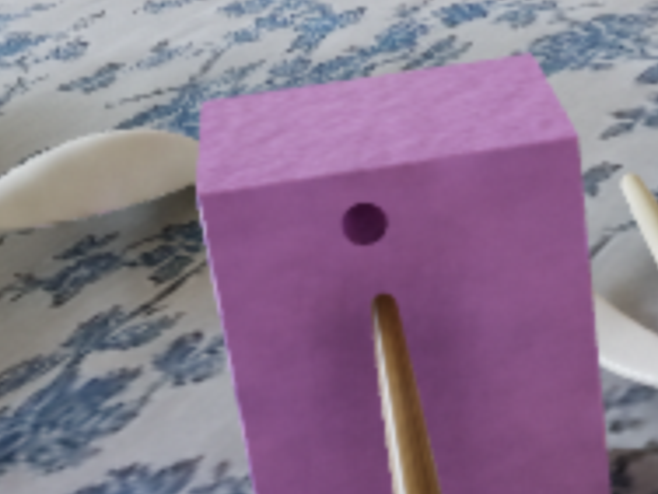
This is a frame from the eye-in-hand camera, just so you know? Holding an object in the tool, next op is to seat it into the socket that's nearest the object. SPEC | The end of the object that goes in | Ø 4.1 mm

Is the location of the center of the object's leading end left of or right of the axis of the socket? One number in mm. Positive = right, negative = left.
0.4
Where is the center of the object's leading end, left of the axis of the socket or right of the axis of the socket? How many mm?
Right, 0.4 mm
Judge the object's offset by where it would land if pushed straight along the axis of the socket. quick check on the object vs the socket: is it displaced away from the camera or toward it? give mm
away from the camera, 8.4 mm
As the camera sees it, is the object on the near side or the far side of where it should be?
the far side
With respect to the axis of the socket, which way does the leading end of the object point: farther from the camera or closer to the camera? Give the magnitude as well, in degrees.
Closer, 9 degrees
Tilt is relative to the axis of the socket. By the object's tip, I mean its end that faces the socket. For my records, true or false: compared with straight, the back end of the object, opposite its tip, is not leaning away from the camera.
False
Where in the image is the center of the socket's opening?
[364, 224]
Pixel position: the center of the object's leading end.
[383, 301]
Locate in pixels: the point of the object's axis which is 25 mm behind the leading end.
[409, 445]
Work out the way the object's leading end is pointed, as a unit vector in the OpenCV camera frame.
[-0.19, -0.50, 0.85]
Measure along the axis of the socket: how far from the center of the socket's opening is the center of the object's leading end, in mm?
2.9 mm
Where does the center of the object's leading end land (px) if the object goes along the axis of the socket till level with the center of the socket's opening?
[380, 290]
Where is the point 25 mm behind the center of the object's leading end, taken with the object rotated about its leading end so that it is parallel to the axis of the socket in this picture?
[404, 413]
